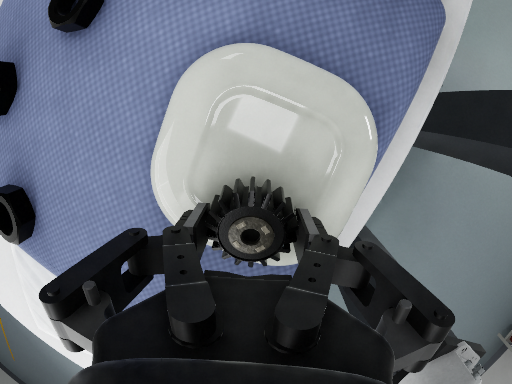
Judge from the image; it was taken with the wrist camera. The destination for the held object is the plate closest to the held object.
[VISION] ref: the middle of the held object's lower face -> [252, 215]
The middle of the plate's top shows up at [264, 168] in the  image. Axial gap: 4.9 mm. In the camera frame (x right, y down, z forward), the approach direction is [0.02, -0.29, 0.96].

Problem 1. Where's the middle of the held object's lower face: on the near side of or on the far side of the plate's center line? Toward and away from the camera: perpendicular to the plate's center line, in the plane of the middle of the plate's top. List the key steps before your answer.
Leading end at [252, 215], plate at [264, 168]
Gap along the axis ≈ 4.9 mm
Pushed straight on, it lands at [252, 212]
Its miss has a component of 44.3 px to the far side
Scale that way ≈ 1.56 px/mm
Offset = 44.3 / 1.56 = 28.4 mm
=> far side

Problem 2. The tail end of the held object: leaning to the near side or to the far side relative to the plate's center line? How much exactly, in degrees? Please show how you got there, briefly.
If it were straight, the held object would be seen about 22° from end-on
It's seen about 32° from end-on
Its tail end leans 32 - 22 = 10° to the far side, so its leading end points to the near side
=> 10° to the far side

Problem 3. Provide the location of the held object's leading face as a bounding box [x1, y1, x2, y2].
[210, 175, 294, 248]
